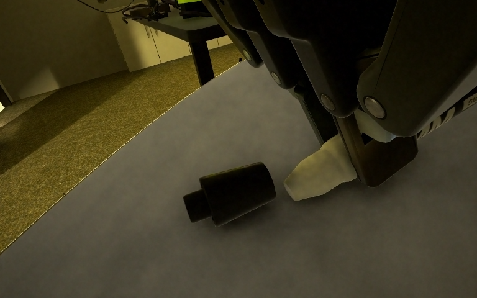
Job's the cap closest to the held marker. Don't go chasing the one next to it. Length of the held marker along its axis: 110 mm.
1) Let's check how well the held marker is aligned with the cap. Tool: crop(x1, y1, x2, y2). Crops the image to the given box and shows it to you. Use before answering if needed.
crop(230, 140, 360, 270)
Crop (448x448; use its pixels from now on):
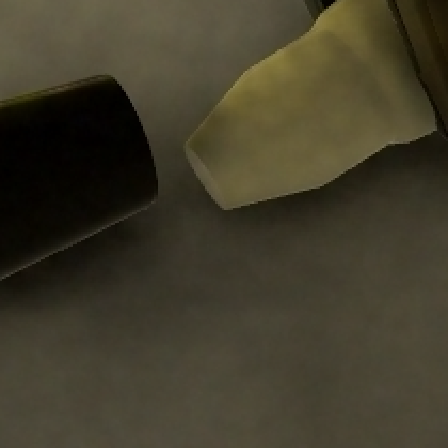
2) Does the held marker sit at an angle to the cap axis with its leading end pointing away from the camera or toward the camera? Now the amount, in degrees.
away, 8 degrees
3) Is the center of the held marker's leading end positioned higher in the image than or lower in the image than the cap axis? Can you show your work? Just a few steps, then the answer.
Leading end at (204, 177), cap at (124, 139)
Gap along the axis ≈ 6.4 mm
Pushed straight in, it lands at (150, 198)
Its miss has a component of 63.8 px down in the image
Scale that way ≈ 9.6 px/mm
Offset = 63.8 / 9.6 = 6.6 mm
Final answer: lower
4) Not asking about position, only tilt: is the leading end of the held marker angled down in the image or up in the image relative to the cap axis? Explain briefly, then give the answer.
Leading end at (204, 177)
20 mm back along its center line: (360, 79)
If it were straight, that would be at (367, 114)
The difference has a component of 35.2 px up in the image
At about 9.37 px/mm, that's 35.2 / 9.37 = 3.8 mm
Its back end leans asin(3.8 / 20) = 11° that way, so its leading end points down in the image
Final answer: down
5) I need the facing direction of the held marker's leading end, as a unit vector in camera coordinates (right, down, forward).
[-0.86, 0.51, -0.09]
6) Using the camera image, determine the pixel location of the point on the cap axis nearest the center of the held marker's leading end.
(178, 119)
